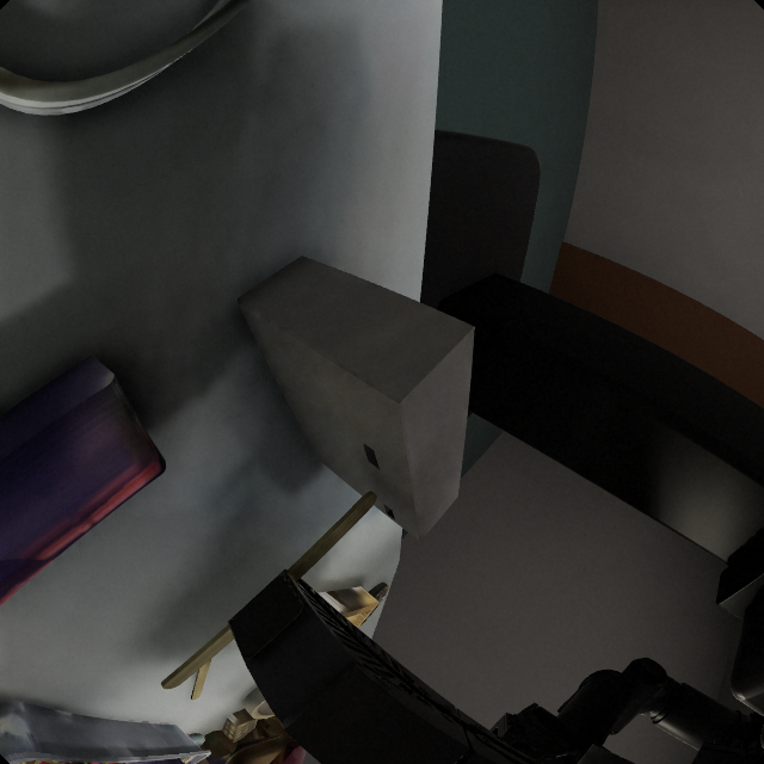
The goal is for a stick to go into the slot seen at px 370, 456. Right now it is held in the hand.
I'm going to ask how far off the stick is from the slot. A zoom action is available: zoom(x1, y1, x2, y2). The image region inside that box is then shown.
zoom(270, 410, 440, 580)
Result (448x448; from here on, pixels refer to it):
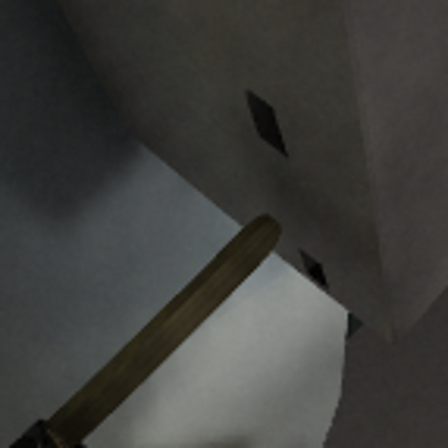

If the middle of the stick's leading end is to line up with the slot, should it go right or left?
left

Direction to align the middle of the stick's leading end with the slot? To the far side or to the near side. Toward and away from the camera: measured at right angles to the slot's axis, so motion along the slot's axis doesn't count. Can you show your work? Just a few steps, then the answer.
Leading end at [276, 221], slot at [265, 122]
Gap along the axis ≈ 4.4 mm
Pushed straight in, it lands at [297, 198]
Its miss has a component of 33.4 px to the far side
Scale that way ≈ 1.9 px/mm
Offset = 33.4 / 1.9 = 17.6 mm
Answer: near side

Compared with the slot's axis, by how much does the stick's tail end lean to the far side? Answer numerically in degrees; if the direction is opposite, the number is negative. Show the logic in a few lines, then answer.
If it were straight, the stick would be seen about 79° from end-on
It's seen about 79° from end-on
Its tail end leans 79 - 79 = 0°
Answer: 0
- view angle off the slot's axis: 75°
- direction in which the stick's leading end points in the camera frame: [0.67, -0.62, 0.41]
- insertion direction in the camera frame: [0.66, -0.62, 0.42]
